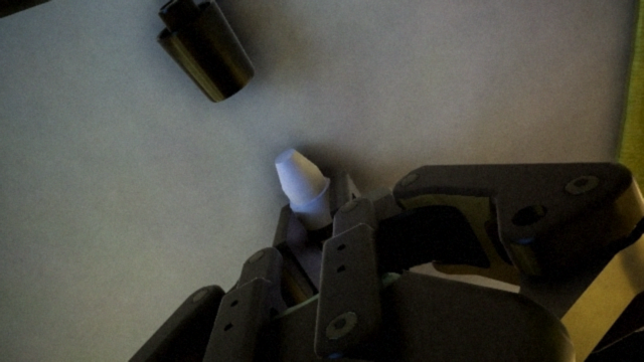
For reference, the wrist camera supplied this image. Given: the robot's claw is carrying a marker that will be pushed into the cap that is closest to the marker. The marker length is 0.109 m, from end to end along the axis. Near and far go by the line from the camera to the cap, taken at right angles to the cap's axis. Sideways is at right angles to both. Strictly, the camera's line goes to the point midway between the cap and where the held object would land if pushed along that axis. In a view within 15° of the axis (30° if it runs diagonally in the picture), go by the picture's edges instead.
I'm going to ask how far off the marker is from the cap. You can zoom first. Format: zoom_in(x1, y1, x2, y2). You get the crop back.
zoom_in(110, 10, 330, 230)
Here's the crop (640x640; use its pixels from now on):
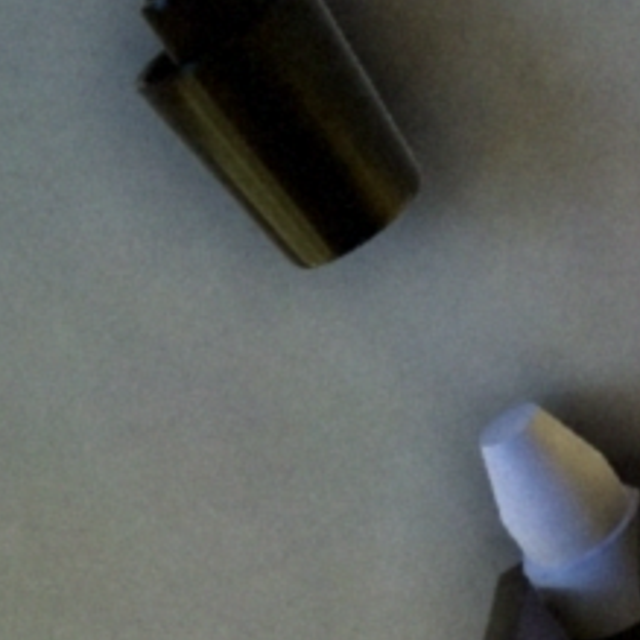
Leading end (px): (508, 424)
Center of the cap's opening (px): (357, 218)
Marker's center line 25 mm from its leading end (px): (615, 579)
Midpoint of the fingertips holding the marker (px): (630, 587)
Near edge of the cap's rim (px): (370, 236)
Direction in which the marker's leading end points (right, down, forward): [-0.50, -0.75, -0.43]
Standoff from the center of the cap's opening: 31.2 mm
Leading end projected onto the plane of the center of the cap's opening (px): (351, 211)
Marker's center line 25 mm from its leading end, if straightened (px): (612, 566)

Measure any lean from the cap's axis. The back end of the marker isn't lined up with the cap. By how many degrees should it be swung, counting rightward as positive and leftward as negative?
+2°

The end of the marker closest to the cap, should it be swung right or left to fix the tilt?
It should be swung left.

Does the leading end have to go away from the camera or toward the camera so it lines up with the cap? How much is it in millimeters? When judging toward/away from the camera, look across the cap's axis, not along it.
Toward, 3.2 mm

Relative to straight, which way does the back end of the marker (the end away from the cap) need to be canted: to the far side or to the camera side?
Far side

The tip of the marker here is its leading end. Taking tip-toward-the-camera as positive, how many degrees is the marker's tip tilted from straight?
-6 degrees
